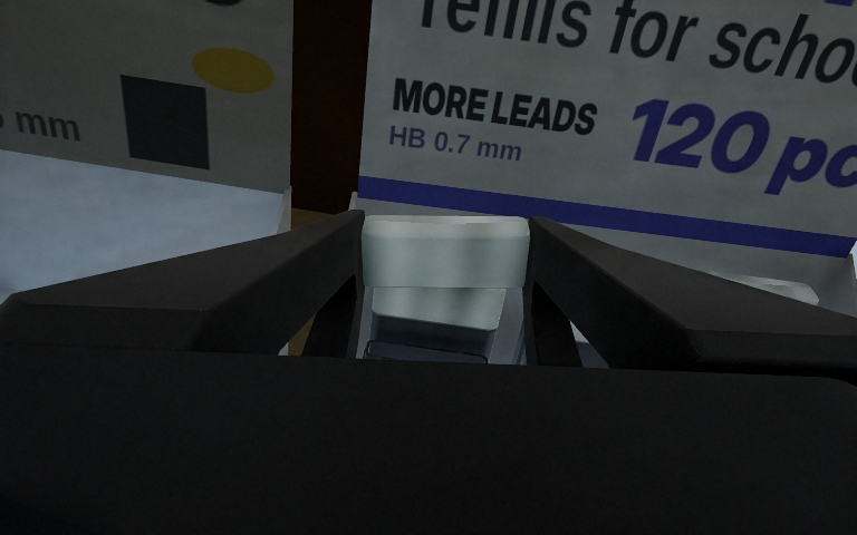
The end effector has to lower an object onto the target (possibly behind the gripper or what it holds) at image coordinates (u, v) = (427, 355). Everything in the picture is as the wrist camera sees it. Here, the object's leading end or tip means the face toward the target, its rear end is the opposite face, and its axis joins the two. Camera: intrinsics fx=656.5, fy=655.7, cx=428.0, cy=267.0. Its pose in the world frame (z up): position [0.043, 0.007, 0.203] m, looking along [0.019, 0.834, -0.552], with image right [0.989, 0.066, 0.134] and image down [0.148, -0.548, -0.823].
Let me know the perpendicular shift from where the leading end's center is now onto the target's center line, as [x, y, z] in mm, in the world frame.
[0.2, 15.4, 0.0]
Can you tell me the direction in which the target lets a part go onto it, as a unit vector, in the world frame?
[0.00, 0.00, -1.00]
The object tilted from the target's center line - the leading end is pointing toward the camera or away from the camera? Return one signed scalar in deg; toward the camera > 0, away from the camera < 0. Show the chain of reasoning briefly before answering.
If it were straight, the object would be seen about 56° from end-on
It's seen about 56° from end-on
Its rear end leans 56 - 56 = 0°
So: 0
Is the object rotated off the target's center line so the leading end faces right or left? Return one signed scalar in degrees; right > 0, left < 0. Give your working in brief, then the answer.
Leading end at [443, 277]
10 mm back along its center line: [445, 233]
If it were straight, that would be at [451, 234]
The difference has a component of 6.6 px left
At about 5.27 px/mm, that's 6.6 / 5.27 = 1.3 mm
Its rear end leans asin(1.3 / 10) = 7° that way, so its leading end points right
So: 7
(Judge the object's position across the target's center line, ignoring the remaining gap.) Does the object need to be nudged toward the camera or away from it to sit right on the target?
Away from it
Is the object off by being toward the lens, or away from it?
Toward the lens, 15.4 mm.
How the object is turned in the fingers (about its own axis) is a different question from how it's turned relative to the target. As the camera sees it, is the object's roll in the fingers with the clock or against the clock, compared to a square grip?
against the clock
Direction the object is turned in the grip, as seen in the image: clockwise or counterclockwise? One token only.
counterclockwise
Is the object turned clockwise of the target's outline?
No.
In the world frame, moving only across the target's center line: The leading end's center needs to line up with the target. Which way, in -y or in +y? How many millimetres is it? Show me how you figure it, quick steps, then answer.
Move right ≈ -0.6 mm, along [1.00, -0.05, 0.00]
Move away from the camera ≈ 15.4 mm, along [0.05, 1.00, 0.00]
y: -0.6 × -0.05 + 15.4 × 1.0 = 15.4 mm
So: 15.4 mm +y
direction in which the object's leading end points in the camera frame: [-0.01, 0.84, 0.54]
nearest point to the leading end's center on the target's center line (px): [447, 237]
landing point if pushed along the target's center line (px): [421, 400]
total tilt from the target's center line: 7°
